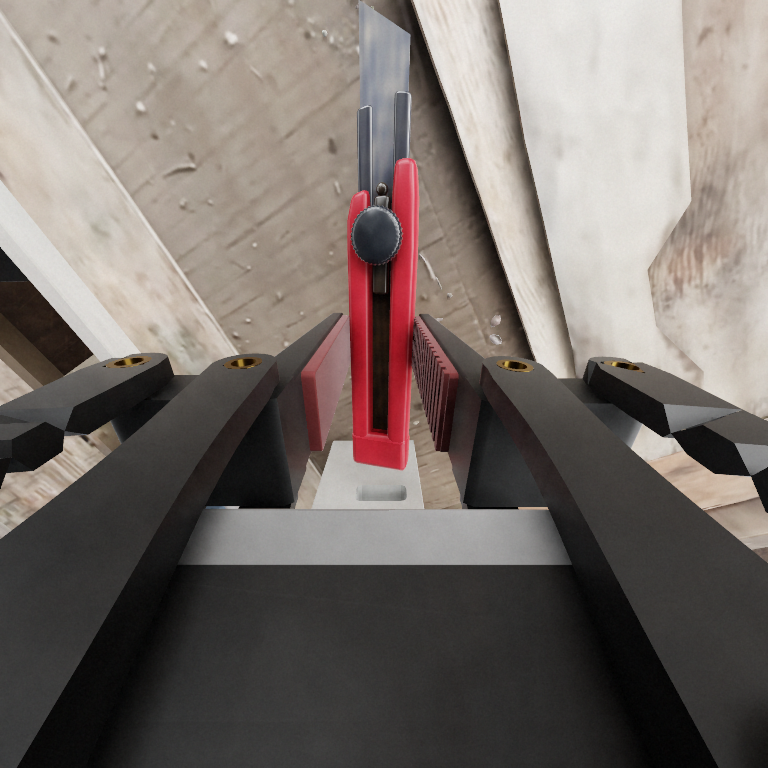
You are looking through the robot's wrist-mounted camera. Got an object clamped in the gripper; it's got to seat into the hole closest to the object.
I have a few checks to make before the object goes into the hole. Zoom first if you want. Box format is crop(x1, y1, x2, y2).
crop(210, 250, 520, 560)
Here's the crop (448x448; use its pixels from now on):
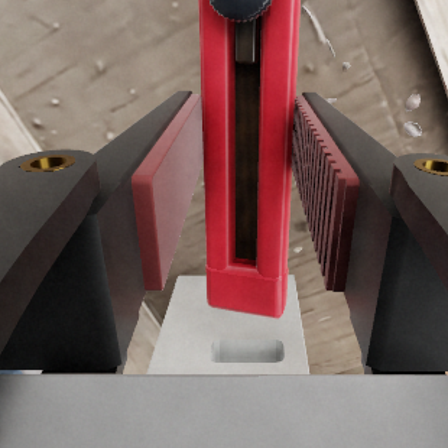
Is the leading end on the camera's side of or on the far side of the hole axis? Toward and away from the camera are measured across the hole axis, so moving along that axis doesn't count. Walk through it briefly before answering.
Leading end at (246, 307), hole at (247, 350)
Gap along the axis ≈ 25.6 mm
Pushed straight in, it lands at (247, 359)
Its miss has a component of 8.9 px towards the camera
Scale that way ≈ 1.86 px/mm
Offset = 8.9 / 1.86 = 4.8 mm
Answer: camera's side
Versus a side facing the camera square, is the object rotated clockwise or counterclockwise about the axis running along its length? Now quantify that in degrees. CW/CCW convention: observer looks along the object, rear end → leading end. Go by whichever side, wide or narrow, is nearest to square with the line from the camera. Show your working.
Across its leading end, its midline runs from (210, 300) to (283, 313)
Square to the camera, that would run from (208, 307) to (284, 307)
So it's rolled about 16° clockwise
Answer: clockwise, 16°
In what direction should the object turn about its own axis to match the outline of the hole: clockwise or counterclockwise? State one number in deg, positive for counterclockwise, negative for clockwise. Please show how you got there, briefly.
Across its leading end, its midline runs from (210, 300) to (283, 313)
Matched to the hole, that would run from (208, 306) to (284, 307)
So it's rolled about 15° clockwise
Answer: 15
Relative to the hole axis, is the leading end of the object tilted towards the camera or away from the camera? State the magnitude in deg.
towards, 2°
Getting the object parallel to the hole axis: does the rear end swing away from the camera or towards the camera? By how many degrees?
towards, 2°
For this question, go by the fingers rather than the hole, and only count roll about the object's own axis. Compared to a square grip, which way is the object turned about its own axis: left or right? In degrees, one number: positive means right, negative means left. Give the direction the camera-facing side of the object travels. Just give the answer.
-16
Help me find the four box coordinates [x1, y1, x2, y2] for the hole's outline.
[208, 339, 285, 362]
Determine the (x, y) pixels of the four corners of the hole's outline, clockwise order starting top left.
(211, 339), (283, 339), (285, 362), (208, 362)
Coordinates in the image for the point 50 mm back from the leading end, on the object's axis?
(247, 180)
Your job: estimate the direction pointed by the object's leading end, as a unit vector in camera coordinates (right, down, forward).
[-0.01, 0.94, 0.34]
